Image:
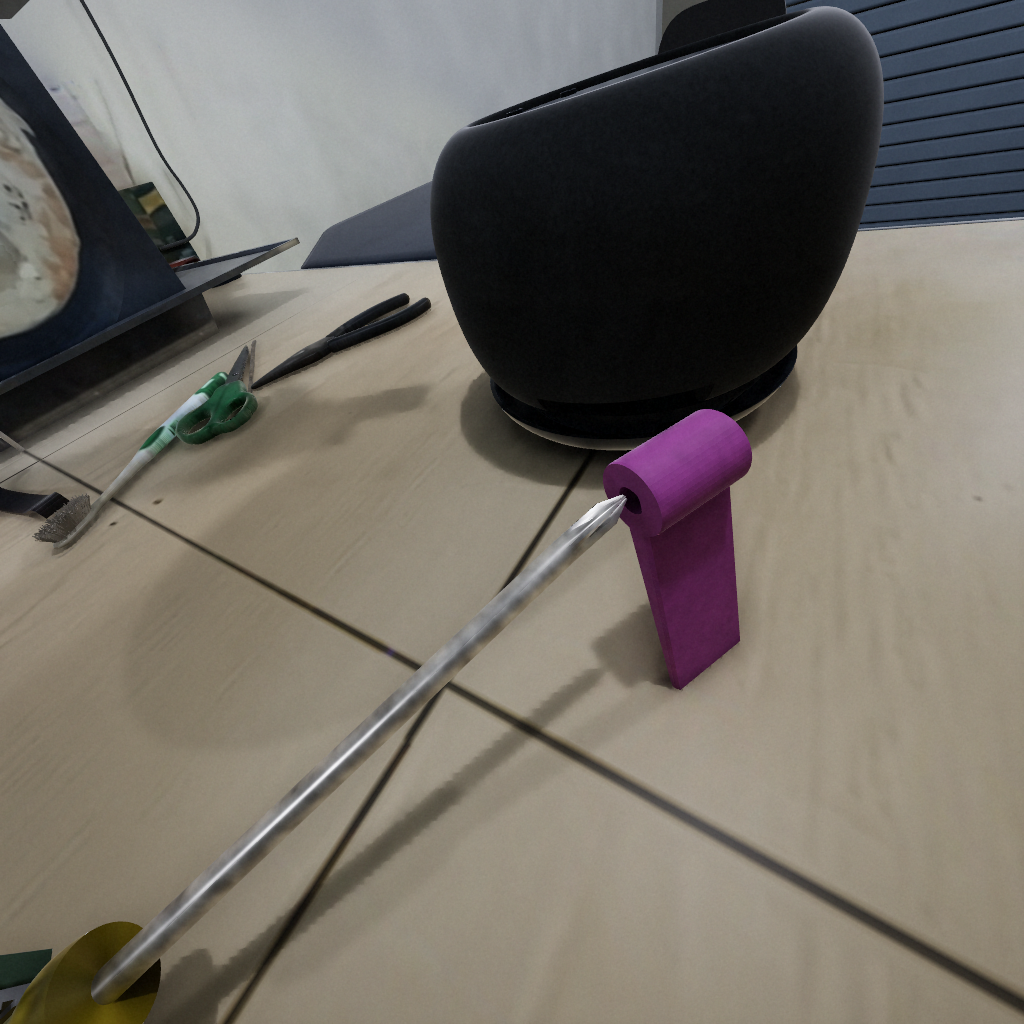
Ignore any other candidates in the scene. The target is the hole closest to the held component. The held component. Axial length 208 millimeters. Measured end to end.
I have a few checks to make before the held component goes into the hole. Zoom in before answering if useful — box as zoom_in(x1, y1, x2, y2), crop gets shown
zoom_in(520, 420, 680, 580)
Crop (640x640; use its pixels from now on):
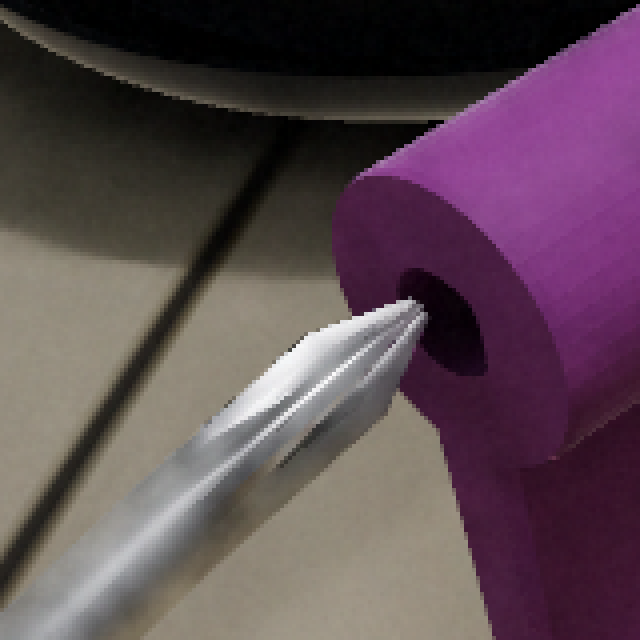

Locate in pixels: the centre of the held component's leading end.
[418, 307]

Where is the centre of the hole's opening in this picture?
[442, 323]

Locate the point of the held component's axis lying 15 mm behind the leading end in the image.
[201, 512]

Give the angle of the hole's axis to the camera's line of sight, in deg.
62°

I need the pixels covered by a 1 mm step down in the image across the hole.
20.0

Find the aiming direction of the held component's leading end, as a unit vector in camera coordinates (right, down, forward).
[0.73, -0.67, 0.09]

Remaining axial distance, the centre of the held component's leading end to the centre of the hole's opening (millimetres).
1.1 mm

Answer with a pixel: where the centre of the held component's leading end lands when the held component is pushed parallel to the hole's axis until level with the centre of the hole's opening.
[435, 296]

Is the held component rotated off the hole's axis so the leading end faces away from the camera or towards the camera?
towards

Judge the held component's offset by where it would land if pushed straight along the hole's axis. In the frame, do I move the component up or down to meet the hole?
down

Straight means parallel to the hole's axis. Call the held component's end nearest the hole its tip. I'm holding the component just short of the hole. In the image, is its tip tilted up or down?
Up
